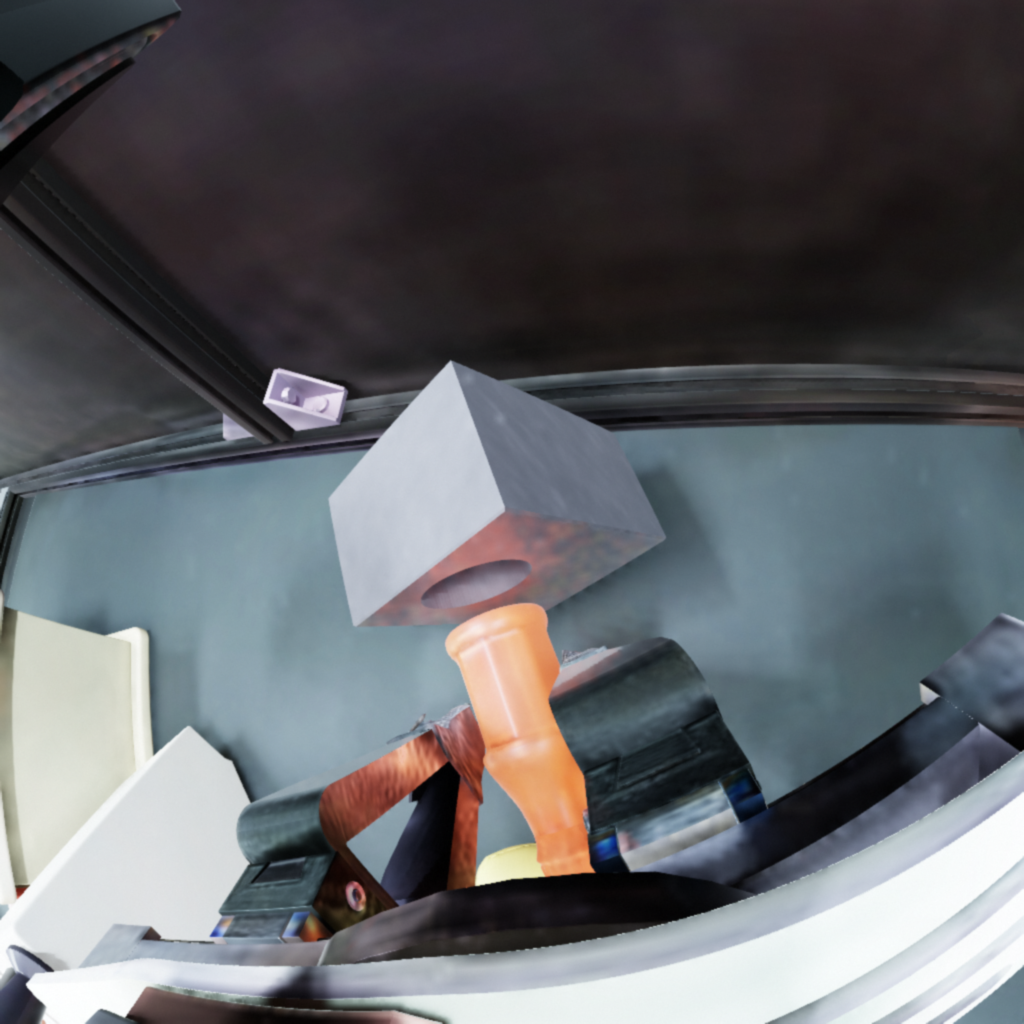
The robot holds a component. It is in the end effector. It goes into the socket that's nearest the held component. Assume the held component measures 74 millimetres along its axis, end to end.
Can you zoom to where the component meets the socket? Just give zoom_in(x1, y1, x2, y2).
zoom_in(210, 400, 760, 950)
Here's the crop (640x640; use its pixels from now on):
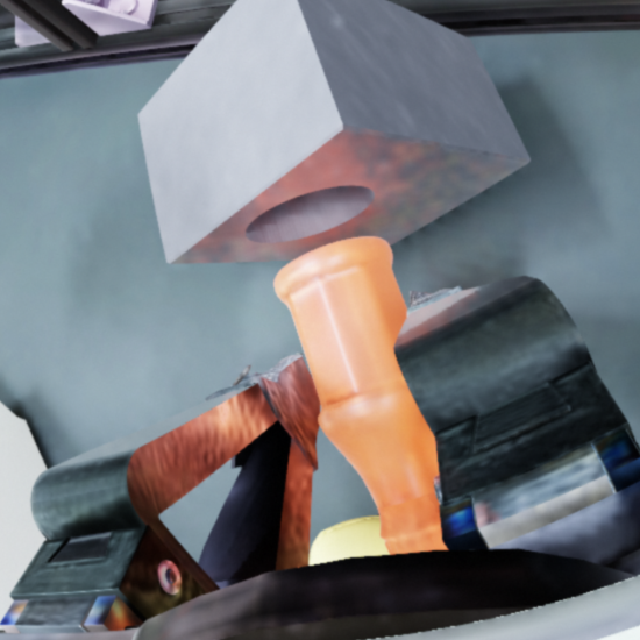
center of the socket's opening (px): (310, 216)
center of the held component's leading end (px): (330, 261)
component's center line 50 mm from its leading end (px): (401, 453)
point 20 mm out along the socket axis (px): (336, 295)
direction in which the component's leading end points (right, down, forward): [-0.33, -0.82, 0.47]
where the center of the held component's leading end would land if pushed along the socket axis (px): (318, 227)
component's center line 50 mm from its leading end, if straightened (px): (397, 453)
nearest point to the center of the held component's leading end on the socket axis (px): (322, 252)

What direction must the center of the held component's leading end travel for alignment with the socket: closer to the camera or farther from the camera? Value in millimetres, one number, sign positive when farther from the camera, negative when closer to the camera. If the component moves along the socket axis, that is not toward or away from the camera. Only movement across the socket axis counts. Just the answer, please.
-10.7

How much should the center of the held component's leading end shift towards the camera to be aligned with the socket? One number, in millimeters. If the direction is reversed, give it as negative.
10.7

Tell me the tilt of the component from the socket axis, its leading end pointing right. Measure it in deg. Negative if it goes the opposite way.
-1

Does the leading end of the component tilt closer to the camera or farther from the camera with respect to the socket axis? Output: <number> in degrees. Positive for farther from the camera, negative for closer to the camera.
3
